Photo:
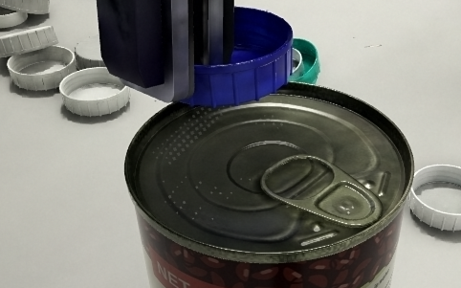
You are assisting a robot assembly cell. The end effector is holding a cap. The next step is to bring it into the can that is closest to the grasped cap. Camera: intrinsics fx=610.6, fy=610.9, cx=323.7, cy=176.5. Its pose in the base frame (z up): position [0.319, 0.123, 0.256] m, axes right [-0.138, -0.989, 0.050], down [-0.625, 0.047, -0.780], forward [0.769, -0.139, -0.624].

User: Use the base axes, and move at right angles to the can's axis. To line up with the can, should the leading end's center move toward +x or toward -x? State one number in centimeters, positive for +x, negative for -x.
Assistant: -2.20

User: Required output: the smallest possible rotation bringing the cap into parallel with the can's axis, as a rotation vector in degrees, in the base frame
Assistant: [2, -3, 0]

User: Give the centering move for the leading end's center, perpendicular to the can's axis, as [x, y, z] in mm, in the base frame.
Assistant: [-22.0, -12.3, 0.0]

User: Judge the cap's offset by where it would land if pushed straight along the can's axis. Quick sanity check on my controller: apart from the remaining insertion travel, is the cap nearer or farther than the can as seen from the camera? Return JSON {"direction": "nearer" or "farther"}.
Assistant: {"direction": "farther"}
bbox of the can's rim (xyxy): [129, 81, 410, 251]

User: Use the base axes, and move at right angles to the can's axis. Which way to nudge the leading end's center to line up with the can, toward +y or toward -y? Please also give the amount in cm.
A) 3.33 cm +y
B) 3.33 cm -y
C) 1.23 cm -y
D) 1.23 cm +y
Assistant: C
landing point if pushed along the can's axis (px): (223, 107)
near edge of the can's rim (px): (280, 251)

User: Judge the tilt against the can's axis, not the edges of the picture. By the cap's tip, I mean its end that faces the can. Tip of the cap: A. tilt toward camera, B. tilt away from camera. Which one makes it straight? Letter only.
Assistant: B

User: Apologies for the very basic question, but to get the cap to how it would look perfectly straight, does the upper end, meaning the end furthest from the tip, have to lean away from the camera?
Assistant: No
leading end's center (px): (221, 73)
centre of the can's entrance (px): (272, 151)
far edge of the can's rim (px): (266, 81)
